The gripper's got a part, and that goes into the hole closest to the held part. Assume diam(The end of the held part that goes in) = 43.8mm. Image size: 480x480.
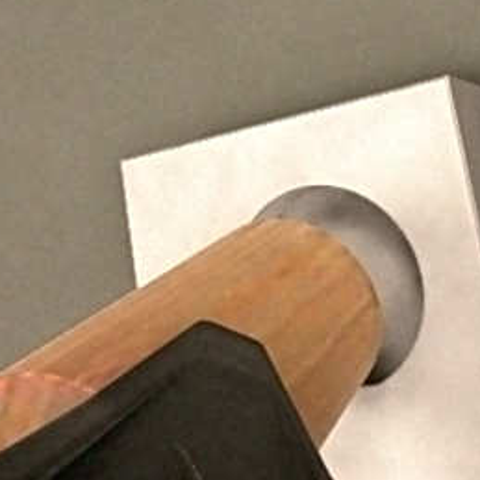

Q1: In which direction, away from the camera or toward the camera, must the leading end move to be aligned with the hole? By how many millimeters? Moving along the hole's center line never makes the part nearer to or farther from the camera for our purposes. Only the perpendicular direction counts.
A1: 5.4 mm toward
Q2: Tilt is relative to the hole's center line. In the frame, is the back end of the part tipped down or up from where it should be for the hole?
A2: down
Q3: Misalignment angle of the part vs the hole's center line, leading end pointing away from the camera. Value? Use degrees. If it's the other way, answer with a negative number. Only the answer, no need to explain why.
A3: 6
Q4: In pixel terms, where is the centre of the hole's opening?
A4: (321,288)
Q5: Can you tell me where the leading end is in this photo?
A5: (285,312)
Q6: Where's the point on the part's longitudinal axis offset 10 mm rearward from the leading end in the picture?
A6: (270,326)
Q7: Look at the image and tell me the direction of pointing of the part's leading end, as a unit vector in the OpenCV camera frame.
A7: [0.48, -0.11, 0.87]
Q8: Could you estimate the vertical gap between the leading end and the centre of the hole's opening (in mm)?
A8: 9.4
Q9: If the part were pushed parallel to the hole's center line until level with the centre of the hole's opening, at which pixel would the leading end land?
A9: (304,308)
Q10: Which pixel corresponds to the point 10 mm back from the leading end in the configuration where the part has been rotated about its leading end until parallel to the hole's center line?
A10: (263,316)
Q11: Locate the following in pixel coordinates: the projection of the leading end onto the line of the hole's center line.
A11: (302,291)
